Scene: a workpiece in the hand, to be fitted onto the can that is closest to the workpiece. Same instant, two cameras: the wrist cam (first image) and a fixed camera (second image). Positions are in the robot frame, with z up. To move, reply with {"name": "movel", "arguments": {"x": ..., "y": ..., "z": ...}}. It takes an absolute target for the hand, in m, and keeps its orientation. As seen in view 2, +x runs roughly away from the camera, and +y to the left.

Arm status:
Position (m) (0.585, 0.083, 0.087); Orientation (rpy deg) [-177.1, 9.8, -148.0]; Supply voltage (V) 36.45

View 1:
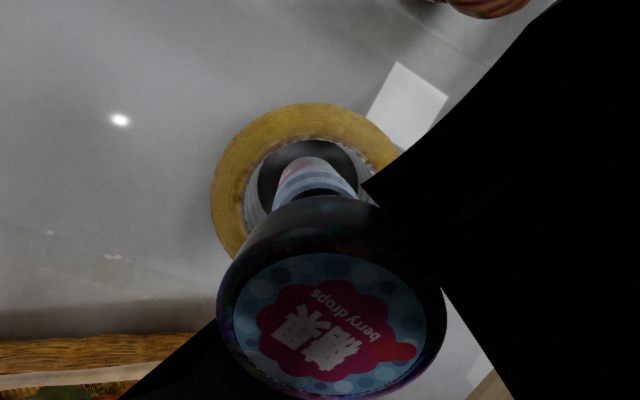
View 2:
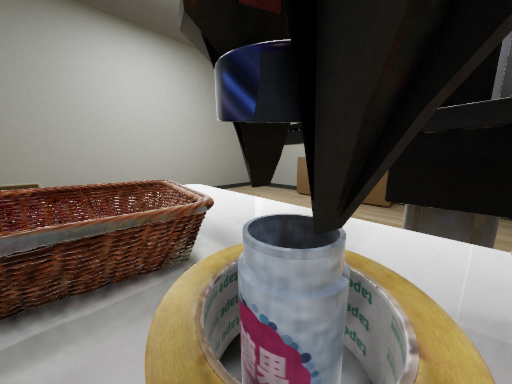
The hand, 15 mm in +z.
{"name": "movel", "arguments": {"x": 0.585, "y": 0.083, "z": 0.102}}

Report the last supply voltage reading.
36.45 V

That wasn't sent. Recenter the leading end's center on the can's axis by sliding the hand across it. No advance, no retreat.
{"name": "movel", "arguments": {"x": 0.586, "y": 0.080, "z": 0.087}}
